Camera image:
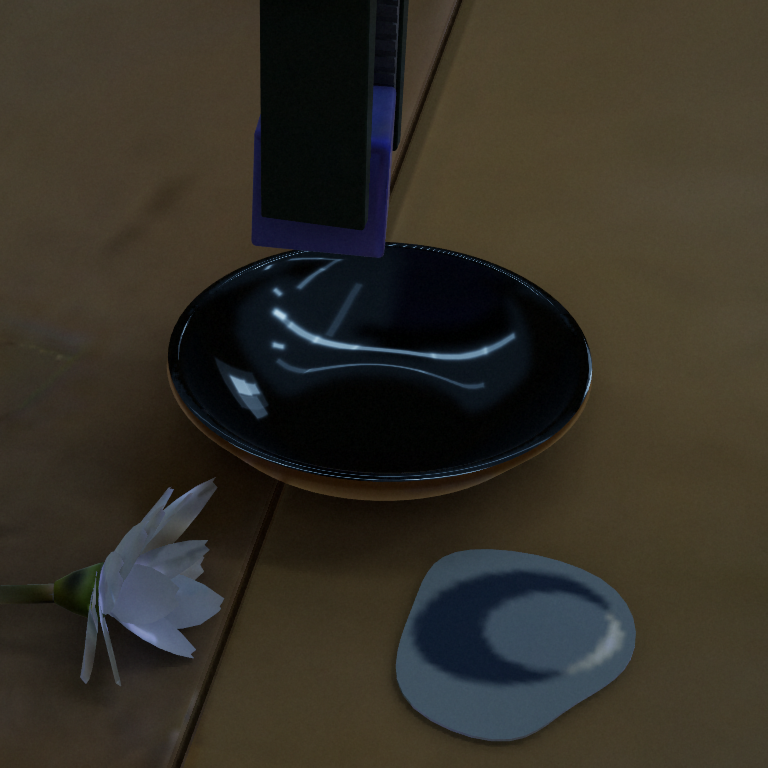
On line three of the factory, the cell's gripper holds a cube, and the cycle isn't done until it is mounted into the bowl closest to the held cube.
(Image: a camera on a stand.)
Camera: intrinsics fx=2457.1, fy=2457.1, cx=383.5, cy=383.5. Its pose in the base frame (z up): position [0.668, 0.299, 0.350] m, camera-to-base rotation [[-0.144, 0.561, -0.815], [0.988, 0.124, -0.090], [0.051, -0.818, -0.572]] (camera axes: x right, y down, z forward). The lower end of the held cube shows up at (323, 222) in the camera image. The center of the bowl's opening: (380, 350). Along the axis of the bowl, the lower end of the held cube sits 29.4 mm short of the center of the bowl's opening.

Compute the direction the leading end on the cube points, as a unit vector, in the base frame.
[0.01, 0.00, -1.00]
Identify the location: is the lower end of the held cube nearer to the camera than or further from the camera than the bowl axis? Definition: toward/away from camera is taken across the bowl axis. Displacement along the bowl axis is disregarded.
further
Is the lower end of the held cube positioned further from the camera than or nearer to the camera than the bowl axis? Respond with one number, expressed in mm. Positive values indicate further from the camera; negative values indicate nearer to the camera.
8
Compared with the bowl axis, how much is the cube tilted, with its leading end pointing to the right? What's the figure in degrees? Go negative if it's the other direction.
0
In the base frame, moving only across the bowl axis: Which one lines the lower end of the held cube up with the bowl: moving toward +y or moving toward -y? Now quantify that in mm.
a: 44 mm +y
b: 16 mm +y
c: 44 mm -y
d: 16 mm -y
b
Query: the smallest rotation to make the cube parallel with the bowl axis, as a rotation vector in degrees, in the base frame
[0, 1, 0]
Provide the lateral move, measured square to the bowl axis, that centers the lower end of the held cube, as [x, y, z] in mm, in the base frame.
[6.1, 15.7, 0.0]
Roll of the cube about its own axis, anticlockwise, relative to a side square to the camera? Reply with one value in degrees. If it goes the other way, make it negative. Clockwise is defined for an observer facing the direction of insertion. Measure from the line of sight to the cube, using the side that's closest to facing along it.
-5
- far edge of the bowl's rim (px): (384, 244)
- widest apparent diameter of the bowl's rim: 398 px
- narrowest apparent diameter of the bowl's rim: 225 px
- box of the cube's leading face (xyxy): [250, 187, 394, 260]
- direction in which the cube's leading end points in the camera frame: [-0.05, 0.82, 0.56]
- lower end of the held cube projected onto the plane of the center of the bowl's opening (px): (319, 328)
